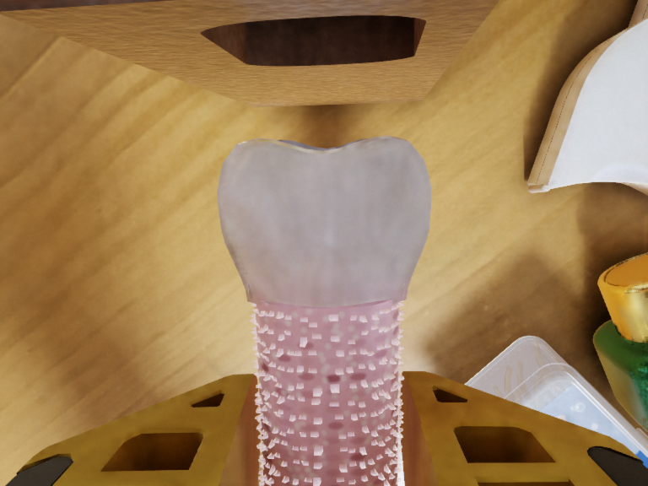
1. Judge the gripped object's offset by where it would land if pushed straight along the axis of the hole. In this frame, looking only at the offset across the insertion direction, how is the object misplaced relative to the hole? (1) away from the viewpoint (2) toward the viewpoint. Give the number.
2
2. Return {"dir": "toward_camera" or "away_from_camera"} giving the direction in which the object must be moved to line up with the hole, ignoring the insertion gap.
{"dir": "away_from_camera"}
